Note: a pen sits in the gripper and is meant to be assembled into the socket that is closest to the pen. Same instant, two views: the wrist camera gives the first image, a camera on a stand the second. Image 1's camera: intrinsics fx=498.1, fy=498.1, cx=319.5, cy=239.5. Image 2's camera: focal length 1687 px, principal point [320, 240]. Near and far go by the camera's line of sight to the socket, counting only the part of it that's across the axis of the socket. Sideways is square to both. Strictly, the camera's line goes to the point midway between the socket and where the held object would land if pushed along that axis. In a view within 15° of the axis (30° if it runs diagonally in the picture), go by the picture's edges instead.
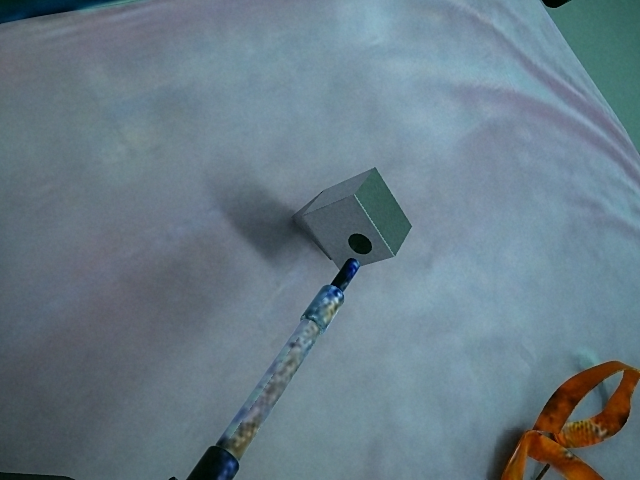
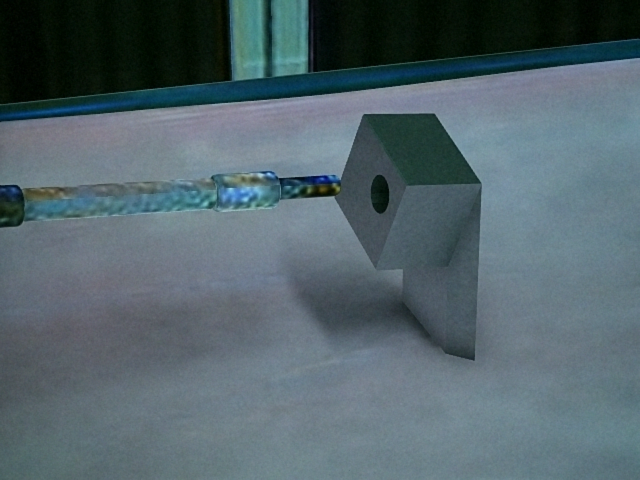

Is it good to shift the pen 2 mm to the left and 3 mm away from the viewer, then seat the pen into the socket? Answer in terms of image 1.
Yes. It's already straight, so go ahead.
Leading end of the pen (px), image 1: [354, 262]
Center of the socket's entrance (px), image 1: [359, 244]
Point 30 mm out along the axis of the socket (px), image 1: [330, 287]
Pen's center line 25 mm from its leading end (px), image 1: [326, 303]
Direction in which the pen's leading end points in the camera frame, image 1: [0.45, -0.58, 0.68]
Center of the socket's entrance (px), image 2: [379, 194]
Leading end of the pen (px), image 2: [337, 185]
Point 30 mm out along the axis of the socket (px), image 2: [283, 197]
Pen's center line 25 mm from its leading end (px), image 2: [255, 190]
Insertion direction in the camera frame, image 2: [0.90, -0.04, 0.44]
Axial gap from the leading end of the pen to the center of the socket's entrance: 15 mm
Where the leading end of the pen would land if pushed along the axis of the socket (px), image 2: [384, 184]
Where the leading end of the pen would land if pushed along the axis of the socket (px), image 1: [367, 242]
